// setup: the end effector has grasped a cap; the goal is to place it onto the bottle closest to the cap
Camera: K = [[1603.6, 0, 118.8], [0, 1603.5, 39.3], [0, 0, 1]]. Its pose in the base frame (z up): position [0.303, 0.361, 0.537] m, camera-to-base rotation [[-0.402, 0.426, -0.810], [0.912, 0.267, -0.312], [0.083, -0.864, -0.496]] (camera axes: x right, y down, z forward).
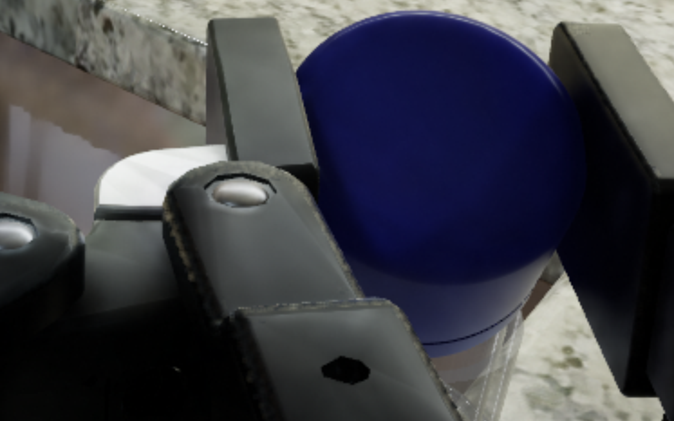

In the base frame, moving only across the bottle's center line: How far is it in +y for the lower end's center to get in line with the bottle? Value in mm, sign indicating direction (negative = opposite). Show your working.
Move right ≈ 2.3 mm, along [-0.14, 0.99, 0.00]
Move away from the camera ≈ -1.7 mm, along [-0.99, -0.14, 0.00]
y: 2.3 × 0.99 + -1.7 × -0.14 = 2.5 mm
So: +2.5
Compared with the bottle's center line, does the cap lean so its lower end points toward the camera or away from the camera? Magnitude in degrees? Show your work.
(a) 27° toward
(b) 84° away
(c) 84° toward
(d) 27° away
If it were straight, the cap would be seen about 55° from end-on
It's seen about 28° from end-on
Its tail end leans 55 - 28 = 27° toward the camera, so its lower end points away from the camera
So: d
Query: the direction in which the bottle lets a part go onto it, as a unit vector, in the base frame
[0.00, 0.00, -1.00]
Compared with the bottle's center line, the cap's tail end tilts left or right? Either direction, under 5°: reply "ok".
ok
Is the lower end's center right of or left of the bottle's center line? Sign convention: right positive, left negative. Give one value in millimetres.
-2.3
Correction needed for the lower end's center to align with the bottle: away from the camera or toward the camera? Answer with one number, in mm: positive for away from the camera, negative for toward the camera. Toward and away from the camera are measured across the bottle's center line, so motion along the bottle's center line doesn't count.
-1.7
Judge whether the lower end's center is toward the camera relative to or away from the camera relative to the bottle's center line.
Away
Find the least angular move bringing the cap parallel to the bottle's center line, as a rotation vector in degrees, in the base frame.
[8, -26, 0]
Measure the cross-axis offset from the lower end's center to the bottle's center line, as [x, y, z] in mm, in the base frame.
[1.3, 2.5, 0.0]
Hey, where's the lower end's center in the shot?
(400, 228)
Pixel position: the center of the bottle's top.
(406, 303)
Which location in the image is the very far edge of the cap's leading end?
(430, 114)
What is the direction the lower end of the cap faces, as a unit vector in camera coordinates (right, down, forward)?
[-0.01, 0.55, 0.84]
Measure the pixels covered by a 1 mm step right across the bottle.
9.4
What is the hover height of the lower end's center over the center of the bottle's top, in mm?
8.3 mm
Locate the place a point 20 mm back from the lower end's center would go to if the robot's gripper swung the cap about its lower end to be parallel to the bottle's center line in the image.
(434, 69)
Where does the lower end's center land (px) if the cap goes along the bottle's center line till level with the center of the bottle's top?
(387, 289)
